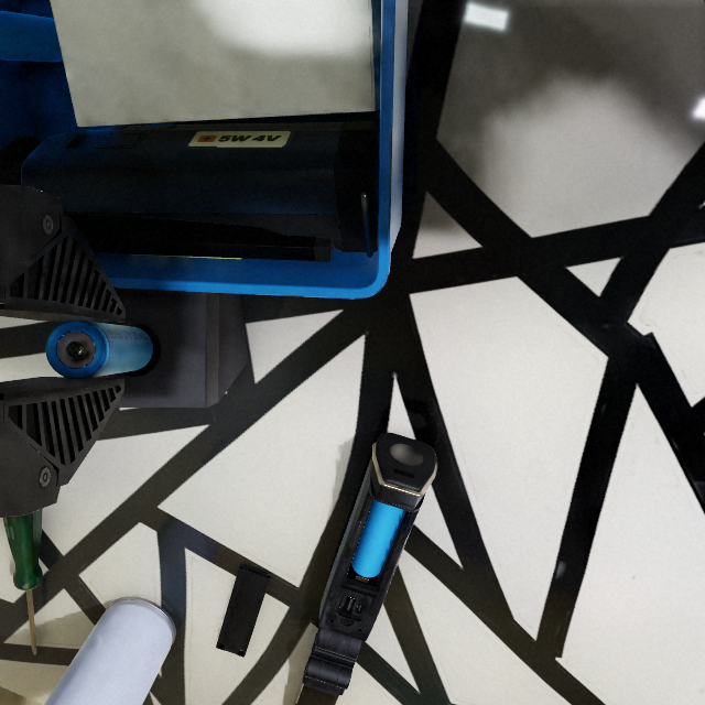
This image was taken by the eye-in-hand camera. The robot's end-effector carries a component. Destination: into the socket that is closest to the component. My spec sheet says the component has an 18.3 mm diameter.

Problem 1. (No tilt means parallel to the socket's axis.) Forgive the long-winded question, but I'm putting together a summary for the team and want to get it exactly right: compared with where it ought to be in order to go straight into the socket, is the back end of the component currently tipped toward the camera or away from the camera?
Toward
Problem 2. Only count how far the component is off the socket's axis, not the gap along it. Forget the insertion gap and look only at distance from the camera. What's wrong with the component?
Too close to the camera.
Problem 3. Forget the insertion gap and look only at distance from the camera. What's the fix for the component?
Move it away from the camera.
